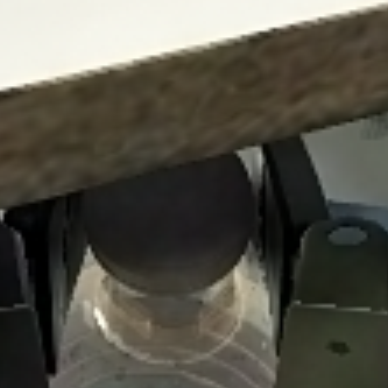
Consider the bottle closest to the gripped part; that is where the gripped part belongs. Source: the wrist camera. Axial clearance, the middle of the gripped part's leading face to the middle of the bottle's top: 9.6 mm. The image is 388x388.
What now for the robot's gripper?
Tilt the gripped part's upper end 2.9° right and 14.0° to the far side, pivoting on its leading end. Move the gripped part 0.3 cm to the near side. Then slide it straight on.
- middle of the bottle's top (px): (172, 267)
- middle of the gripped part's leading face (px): (169, 218)
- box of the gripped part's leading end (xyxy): [84, 142, 253, 299]
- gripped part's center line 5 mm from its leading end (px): (168, 206)
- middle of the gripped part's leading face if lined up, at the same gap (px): (175, 232)
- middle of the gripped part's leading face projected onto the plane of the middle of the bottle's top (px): (166, 253)
